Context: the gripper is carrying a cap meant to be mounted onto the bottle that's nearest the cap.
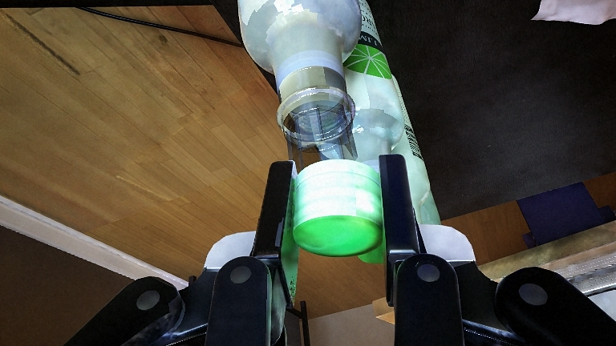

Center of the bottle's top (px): (323, 160)
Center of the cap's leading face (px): (338, 184)
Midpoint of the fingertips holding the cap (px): (338, 183)
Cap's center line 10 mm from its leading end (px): (338, 214)
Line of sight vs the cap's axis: 57°
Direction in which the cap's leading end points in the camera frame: [0.03, -0.82, 0.57]
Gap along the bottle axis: 7.4 mm
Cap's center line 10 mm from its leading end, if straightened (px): (343, 214)
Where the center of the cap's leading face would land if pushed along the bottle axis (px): (334, 164)
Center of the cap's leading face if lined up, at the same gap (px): (327, 181)
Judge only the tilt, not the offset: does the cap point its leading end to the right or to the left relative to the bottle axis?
Right
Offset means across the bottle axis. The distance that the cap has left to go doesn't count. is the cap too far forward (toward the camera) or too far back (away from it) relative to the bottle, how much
too far back, 2.7 mm
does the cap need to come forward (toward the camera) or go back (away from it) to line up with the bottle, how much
forward, 2.7 mm
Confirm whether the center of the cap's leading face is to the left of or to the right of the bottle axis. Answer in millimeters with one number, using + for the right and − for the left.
+3.0
